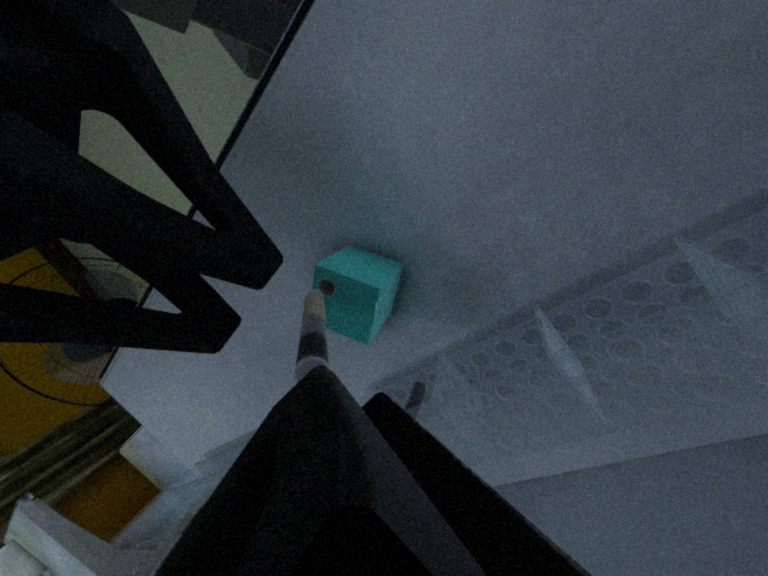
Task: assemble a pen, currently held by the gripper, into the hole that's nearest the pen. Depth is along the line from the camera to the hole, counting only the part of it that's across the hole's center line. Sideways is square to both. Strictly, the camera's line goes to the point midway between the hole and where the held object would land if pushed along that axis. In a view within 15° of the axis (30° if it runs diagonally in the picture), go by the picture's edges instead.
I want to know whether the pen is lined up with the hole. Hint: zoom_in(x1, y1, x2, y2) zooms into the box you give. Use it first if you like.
zoom_in(240, 240, 370, 370)
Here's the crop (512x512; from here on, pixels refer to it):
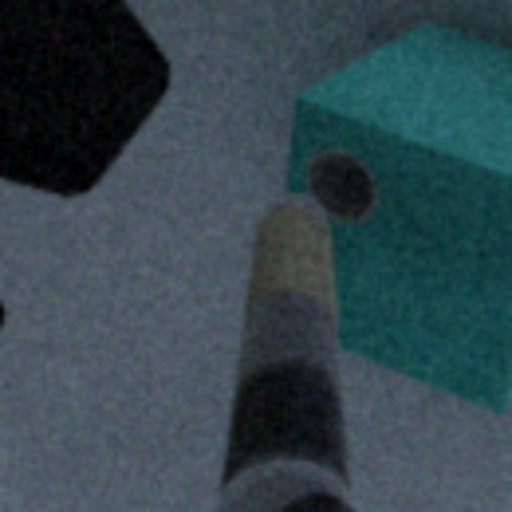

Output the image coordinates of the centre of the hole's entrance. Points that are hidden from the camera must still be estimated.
(340, 186)

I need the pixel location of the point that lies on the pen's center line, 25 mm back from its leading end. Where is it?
(291, 278)

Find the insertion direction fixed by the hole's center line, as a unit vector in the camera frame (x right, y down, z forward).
[0.34, -0.38, 0.86]

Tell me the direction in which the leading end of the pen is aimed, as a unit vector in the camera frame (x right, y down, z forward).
[-0.22, -0.25, 0.94]

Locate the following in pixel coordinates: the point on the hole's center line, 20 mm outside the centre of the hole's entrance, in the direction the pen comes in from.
(264, 243)

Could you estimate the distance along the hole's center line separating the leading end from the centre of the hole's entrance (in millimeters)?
12

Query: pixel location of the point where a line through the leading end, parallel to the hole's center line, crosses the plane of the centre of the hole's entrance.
(337, 188)

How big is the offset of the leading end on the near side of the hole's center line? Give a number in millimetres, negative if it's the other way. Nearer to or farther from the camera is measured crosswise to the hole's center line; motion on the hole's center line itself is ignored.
-1

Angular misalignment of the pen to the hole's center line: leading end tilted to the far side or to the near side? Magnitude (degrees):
32° to the far side

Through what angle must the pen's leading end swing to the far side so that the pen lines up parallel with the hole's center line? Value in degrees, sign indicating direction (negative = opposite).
-32

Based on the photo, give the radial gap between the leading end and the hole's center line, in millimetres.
1

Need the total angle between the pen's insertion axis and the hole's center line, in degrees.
34
